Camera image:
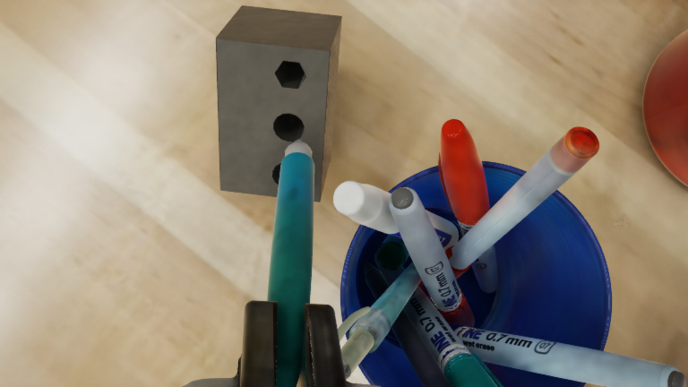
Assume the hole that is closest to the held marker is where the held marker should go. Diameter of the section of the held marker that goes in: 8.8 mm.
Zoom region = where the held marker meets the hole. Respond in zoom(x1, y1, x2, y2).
zoom(240, 100, 360, 220)
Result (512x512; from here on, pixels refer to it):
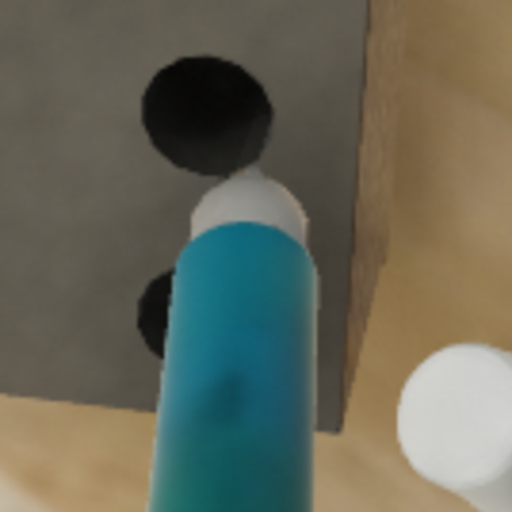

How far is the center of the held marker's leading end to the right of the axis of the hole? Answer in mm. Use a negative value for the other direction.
4.8

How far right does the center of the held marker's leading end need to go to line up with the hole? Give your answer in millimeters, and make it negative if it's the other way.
-4.8

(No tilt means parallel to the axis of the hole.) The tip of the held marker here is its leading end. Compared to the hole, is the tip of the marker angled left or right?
Left.

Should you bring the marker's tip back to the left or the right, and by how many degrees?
The right, 8°
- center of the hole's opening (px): (207, 116)
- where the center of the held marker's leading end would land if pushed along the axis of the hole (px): (263, 140)
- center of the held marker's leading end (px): (253, 170)
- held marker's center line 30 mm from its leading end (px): (237, 406)

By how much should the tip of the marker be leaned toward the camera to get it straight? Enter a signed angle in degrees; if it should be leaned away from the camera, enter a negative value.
-3°

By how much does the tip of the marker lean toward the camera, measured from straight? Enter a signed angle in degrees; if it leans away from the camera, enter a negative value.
3°
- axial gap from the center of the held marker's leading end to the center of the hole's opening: 5.2 mm
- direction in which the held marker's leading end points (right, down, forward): [-0.02, -0.61, 0.79]
